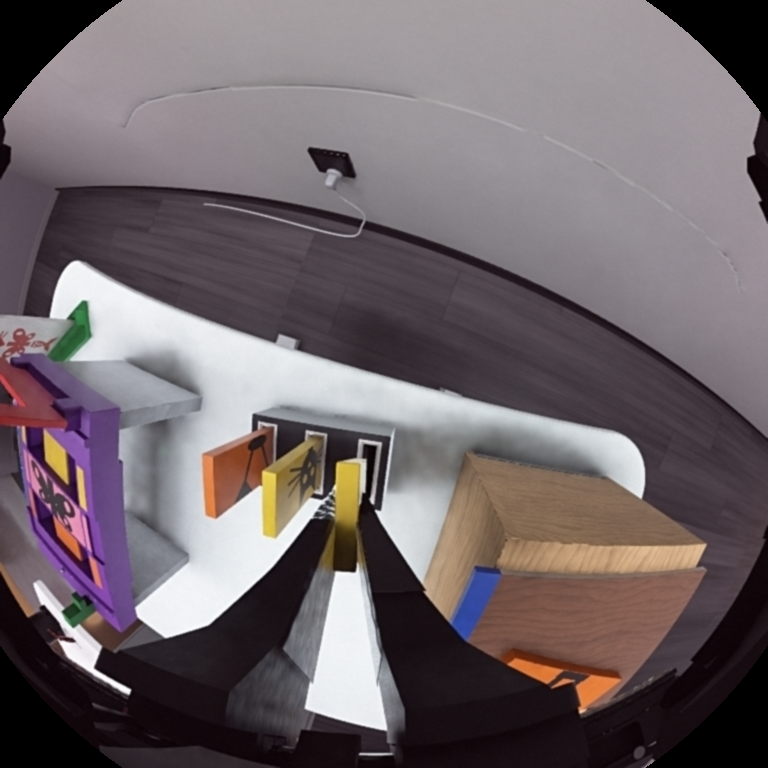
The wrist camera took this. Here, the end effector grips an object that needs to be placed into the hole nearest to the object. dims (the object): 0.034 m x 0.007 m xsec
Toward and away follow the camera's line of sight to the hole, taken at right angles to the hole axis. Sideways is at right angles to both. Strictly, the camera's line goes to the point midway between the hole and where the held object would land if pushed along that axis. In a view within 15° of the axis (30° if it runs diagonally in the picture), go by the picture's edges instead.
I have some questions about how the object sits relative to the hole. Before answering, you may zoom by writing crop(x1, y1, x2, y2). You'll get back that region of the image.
crop(230, 370, 490, 630)
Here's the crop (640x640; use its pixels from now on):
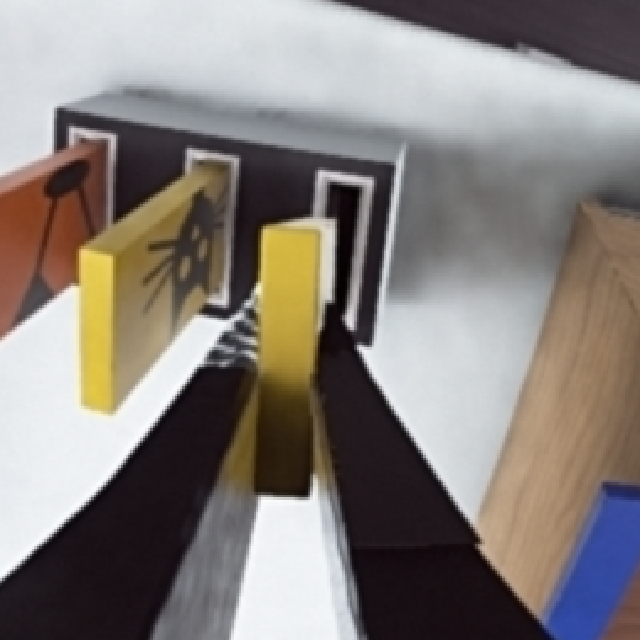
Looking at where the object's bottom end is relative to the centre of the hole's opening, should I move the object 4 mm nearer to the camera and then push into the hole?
No. Tilt the object's tail end 19° further from the camera, pivoting on its leading end. Turn it 5° clockwise, as seen from its tail end. Then make that move, and slide it straight in.
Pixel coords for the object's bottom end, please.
(318, 290)
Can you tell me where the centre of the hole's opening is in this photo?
(336, 253)
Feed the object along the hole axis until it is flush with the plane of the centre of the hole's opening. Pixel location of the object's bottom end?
(329, 267)
